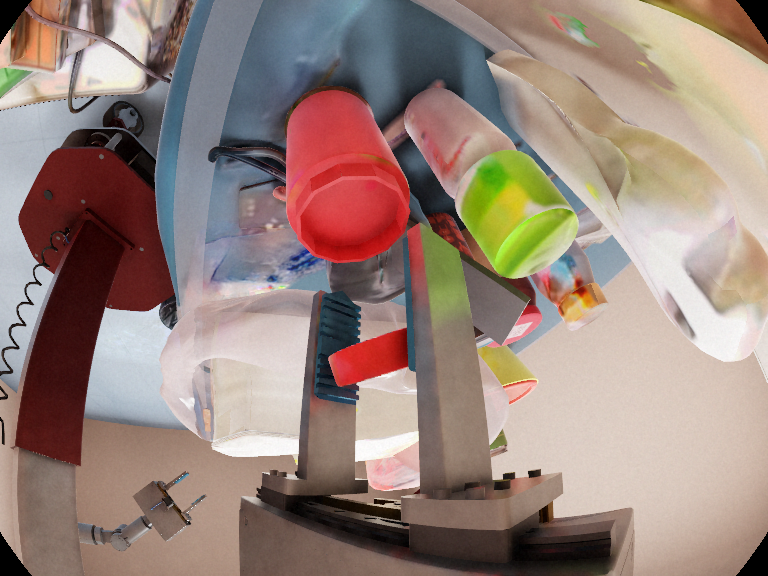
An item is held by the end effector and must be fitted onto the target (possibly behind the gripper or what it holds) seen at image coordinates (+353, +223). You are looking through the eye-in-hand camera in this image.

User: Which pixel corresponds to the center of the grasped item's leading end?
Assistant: (388, 338)
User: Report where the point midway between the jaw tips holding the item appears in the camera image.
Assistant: (378, 276)
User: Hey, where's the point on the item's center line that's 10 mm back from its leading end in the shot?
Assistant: (396, 363)
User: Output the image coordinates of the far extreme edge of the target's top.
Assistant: (363, 260)
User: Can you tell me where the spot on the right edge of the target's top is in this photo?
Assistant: (409, 210)
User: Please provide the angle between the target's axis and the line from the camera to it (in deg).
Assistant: 42 degrees
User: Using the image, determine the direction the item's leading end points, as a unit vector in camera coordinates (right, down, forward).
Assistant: [-0.31, -0.92, 0.24]
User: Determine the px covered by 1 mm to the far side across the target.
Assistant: 2.1
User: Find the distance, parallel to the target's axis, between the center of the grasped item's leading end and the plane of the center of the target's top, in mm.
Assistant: 31.1 mm
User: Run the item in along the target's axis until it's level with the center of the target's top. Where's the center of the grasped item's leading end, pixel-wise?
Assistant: (371, 275)
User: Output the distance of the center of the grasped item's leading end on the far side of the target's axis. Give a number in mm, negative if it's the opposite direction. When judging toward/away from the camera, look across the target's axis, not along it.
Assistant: +31.6
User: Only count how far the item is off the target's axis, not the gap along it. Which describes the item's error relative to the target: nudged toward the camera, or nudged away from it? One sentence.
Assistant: It's nudged away from the camera.
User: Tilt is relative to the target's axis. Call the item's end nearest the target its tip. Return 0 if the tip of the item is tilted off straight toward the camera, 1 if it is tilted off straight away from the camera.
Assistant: 0
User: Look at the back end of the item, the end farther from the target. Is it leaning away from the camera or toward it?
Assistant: Away
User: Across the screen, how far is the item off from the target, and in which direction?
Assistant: 1.4 mm to the right
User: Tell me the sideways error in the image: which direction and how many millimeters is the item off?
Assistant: Right, 1.4 mm
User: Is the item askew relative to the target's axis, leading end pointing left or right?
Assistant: Left
